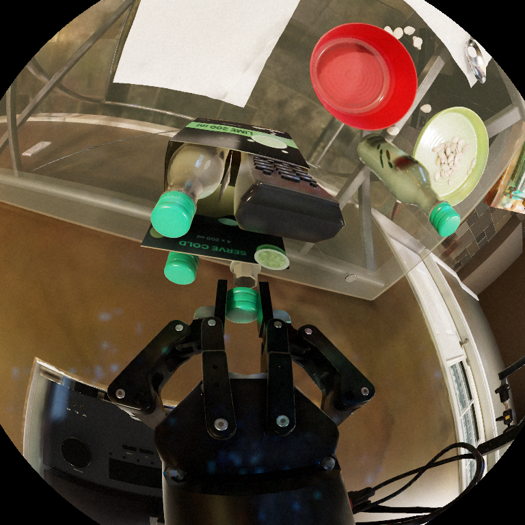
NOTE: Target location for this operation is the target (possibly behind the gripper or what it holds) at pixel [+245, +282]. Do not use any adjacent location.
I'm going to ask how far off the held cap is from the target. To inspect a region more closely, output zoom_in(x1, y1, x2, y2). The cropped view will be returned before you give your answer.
zoom_in(190, 240, 290, 340)
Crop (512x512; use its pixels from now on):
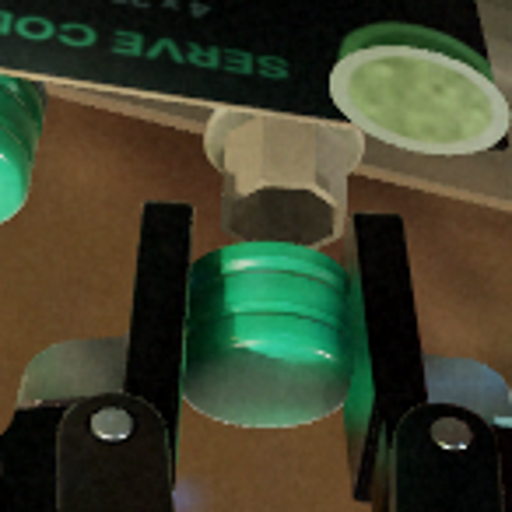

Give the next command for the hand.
Move the held cap 2.4 mm to the right and 1.0 mm further from the camera. Then guide it straight on.
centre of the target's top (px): [283, 219]
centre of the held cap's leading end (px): [265, 291]
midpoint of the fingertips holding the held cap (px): [266, 261]
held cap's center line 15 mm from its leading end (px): [266, 381]
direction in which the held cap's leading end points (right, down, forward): [-0.06, -0.73, 0.68]
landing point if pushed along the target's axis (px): [267, 215]
